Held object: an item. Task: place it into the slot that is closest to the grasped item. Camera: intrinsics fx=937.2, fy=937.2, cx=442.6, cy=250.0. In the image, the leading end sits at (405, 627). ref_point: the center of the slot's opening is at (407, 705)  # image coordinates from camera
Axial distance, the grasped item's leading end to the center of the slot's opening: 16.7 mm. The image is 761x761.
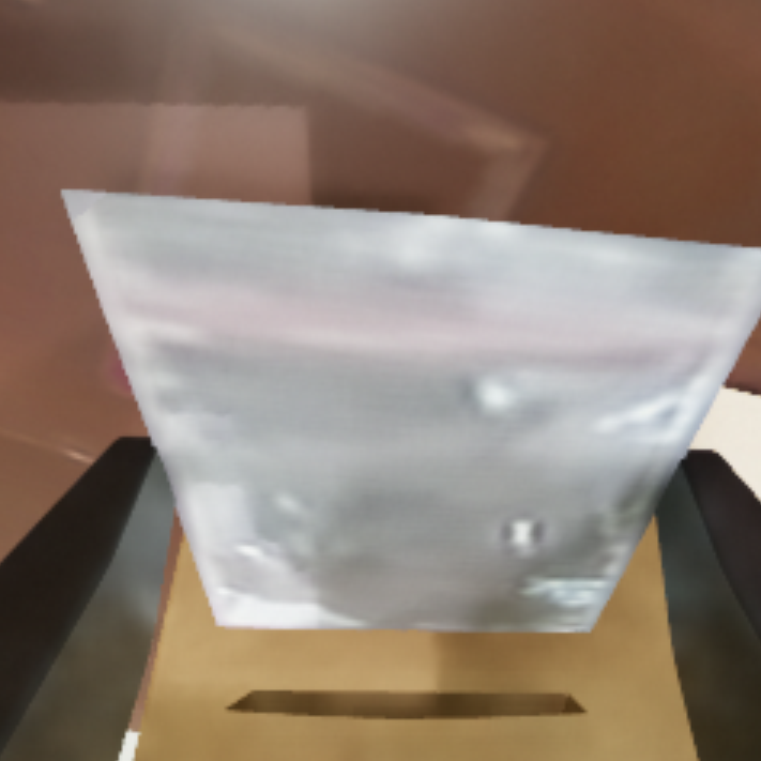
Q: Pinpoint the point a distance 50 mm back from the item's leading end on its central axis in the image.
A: (411, 427)

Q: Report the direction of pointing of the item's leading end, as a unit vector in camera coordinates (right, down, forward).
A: [-0.04, 0.66, 0.75]

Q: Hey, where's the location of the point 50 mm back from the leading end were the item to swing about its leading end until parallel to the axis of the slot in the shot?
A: (411, 369)

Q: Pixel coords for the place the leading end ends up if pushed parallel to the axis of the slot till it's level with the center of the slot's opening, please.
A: (404, 684)

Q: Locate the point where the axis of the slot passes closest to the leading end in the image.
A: (409, 649)

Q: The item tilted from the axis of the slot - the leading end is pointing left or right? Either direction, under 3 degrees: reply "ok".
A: ok

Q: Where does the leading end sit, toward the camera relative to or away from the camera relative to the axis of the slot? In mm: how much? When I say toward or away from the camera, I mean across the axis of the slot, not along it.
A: away, 3 mm

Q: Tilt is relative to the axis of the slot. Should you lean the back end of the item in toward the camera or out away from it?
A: away

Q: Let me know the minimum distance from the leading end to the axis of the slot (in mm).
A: 3 mm
